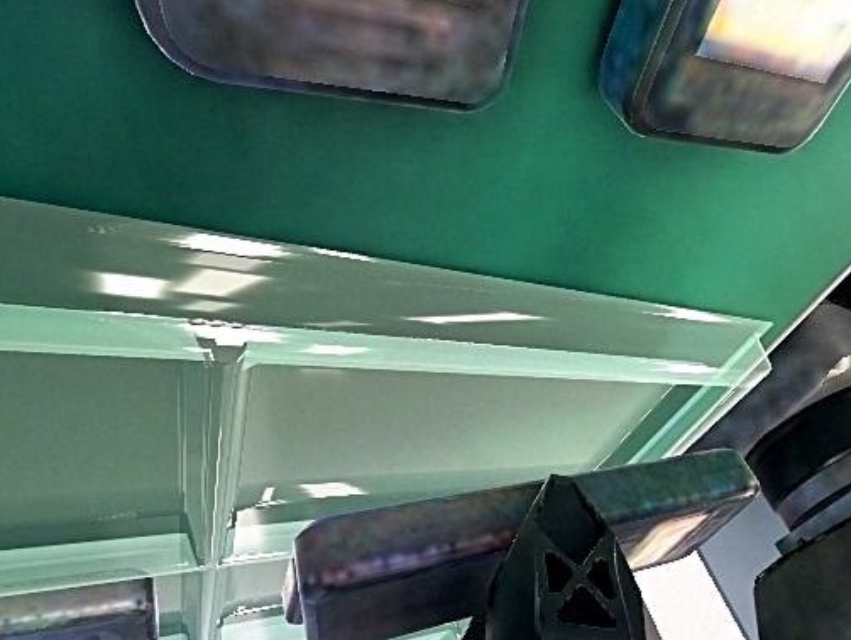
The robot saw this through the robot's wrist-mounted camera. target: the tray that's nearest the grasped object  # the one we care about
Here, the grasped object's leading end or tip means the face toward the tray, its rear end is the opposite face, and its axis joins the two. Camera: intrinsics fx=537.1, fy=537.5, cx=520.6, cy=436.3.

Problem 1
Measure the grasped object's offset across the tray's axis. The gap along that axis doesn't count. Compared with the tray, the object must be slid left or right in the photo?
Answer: Left
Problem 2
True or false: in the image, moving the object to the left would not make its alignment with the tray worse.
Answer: True
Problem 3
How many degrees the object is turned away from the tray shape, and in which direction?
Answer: 10.8° counterclockwise
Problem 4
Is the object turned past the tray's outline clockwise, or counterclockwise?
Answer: counterclockwise
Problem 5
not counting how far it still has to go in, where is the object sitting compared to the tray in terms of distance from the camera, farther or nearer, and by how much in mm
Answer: nearer, 14.5 mm
